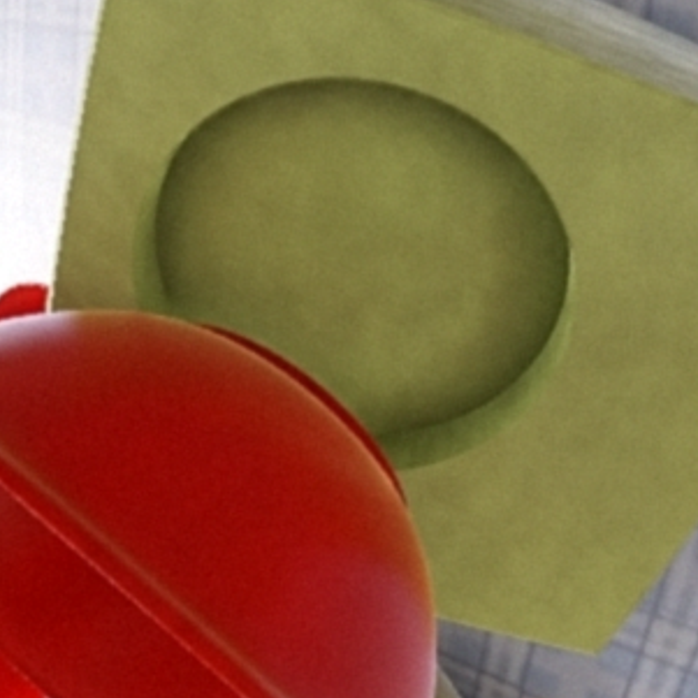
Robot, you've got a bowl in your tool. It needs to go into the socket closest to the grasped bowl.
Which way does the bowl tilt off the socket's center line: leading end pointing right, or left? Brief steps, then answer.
Leading end at (266,454)
30 mm back along its center line: (151,583)
If it were straight, that would be at (221,586)
The difference has a component of 70.4 px left
At about 6.92 px/mm, that's 70.4 / 6.92 = 10.2 mm
Its back end leans asin(10.2 / 30) = 20° that way, so its leading end points right
Answer: Right
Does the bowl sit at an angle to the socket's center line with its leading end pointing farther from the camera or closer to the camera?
Closer
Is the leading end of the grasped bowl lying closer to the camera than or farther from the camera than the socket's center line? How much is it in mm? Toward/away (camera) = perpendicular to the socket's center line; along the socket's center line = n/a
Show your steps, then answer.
Leading end at (266,454), socket at (346,298)
Gap along the axis ≈ 21.8 mm
Pushed straight in, it lands at (292,380)
Its miss has a component of 95.2 px farther from the camera
Scale that way ≈ 4.59 px/mm
Offset = 95.2 / 4.59 = 20.7 mm
Answer: 20.7 mm farther
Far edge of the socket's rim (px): (292,459)
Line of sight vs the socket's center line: 31 degrees
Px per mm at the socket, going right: 5.8
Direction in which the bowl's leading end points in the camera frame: [0.51, -0.50, 0.70]
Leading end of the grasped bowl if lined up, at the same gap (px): (325,368)
